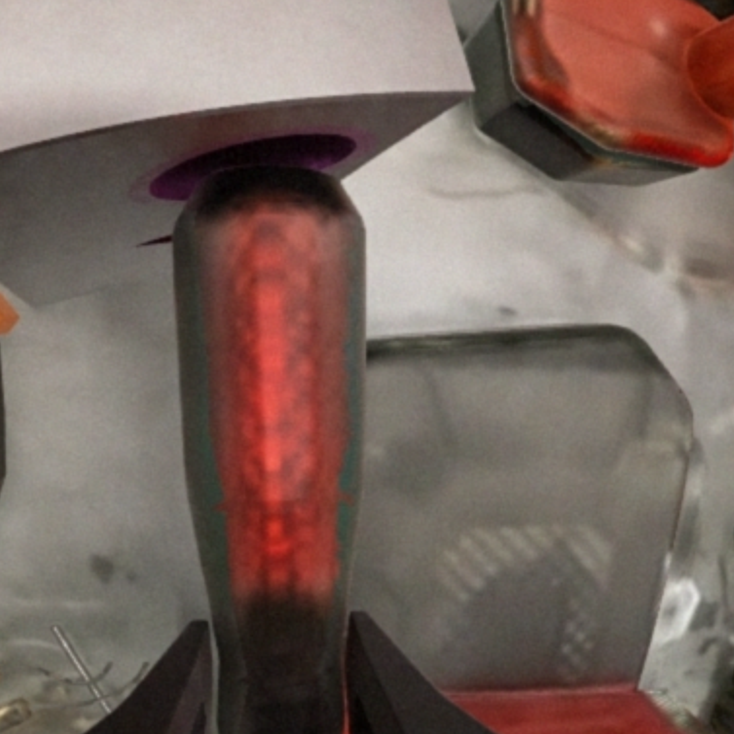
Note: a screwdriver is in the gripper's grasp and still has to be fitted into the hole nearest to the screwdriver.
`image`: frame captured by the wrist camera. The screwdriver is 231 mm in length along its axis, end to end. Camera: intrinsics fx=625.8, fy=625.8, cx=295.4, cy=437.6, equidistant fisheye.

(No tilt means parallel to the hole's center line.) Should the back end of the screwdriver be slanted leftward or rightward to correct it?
It should be slanted rightward.
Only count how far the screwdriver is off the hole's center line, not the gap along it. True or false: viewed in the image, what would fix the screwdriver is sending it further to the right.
False
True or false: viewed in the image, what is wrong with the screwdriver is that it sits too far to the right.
True
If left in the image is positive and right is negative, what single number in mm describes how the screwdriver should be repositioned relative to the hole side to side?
+2 mm
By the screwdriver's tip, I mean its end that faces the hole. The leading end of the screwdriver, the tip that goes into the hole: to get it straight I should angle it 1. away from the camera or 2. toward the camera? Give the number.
2
